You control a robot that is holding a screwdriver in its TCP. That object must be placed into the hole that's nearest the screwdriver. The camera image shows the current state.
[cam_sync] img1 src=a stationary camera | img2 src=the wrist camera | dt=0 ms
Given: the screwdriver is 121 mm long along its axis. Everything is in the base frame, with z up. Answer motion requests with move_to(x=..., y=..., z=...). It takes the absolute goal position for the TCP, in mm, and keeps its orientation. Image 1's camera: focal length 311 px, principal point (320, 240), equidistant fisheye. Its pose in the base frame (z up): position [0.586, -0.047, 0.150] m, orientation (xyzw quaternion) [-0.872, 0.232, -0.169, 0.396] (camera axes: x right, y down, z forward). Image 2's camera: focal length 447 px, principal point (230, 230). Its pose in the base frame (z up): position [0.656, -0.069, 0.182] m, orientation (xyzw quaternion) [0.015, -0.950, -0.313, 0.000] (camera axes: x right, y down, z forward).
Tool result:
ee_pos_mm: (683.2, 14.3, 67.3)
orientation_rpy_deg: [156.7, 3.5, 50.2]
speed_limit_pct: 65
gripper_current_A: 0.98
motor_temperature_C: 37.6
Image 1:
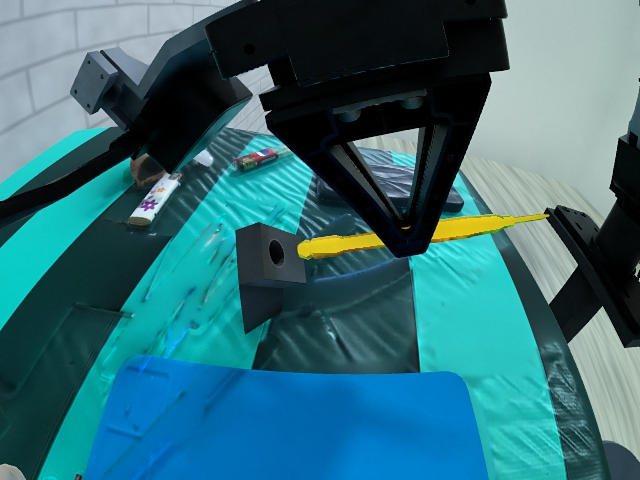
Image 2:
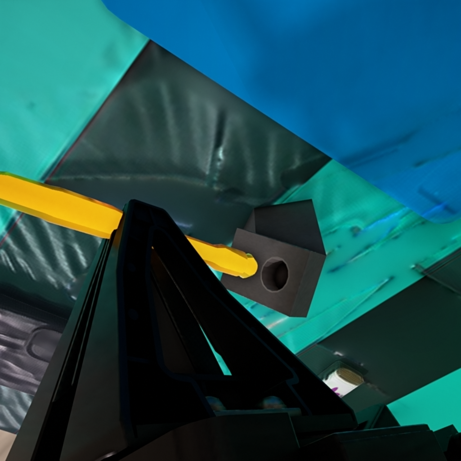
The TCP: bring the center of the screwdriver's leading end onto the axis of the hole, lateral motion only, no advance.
move_to(x=679.7, y=13.7, z=70.3)
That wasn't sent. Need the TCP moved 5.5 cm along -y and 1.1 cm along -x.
move_to(x=672.2, y=-40.7, z=67.3)
